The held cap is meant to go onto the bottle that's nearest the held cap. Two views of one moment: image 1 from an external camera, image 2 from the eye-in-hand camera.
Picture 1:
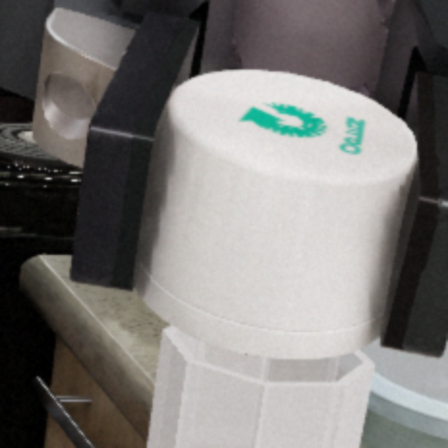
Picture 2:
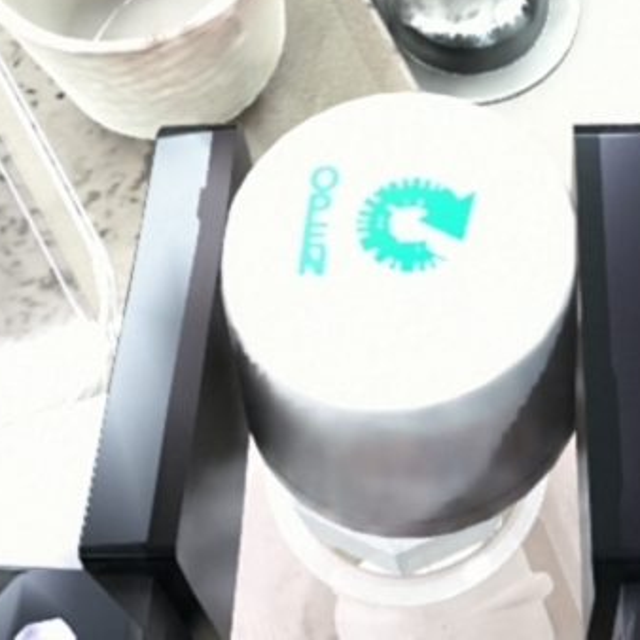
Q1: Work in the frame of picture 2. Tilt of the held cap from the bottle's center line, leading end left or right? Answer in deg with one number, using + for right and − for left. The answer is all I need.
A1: +1

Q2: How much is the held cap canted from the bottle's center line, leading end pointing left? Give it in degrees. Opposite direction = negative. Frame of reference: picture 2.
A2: -1

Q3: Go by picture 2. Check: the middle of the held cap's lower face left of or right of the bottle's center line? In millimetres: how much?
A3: right, 1.9 mm

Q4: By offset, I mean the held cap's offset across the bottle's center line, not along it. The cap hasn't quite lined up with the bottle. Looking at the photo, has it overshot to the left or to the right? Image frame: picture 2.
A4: It has overshot to the right.

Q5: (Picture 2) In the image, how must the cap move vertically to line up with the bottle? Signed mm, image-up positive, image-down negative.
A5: -2.1 mm

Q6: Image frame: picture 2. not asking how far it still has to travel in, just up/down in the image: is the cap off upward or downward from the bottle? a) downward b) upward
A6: b

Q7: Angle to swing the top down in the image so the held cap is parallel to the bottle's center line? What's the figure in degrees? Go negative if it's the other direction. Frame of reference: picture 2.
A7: +12

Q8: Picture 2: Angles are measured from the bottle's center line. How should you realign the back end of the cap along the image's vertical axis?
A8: Tilt it down

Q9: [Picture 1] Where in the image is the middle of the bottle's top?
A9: x=269, y=346

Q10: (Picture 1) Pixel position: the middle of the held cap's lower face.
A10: x=263, y=288

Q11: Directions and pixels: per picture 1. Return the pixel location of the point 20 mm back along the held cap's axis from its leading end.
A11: x=291, y=143

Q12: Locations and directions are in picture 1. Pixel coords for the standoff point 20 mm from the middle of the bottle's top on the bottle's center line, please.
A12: x=293, y=197

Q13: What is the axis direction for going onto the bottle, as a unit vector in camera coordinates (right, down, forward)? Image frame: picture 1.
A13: [-0.19, 0.91, 0.35]

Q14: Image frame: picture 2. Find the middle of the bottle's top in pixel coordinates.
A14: x=398, y=403

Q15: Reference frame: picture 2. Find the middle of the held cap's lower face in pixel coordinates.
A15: x=415, y=362

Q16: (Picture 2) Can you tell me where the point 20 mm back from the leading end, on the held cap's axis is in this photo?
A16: x=402, y=255

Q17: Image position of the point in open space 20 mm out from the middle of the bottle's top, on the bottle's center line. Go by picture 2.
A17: x=388, y=353

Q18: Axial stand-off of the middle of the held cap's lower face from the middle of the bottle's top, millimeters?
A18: 8.3 mm

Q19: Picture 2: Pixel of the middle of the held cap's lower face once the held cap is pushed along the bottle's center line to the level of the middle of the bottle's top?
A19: x=417, y=382

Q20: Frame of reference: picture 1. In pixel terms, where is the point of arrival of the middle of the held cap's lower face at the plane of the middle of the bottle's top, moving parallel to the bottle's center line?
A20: x=253, y=349

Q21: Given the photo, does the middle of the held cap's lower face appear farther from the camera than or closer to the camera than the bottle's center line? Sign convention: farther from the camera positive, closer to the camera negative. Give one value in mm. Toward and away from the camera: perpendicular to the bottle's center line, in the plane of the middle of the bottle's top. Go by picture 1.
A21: -2.1
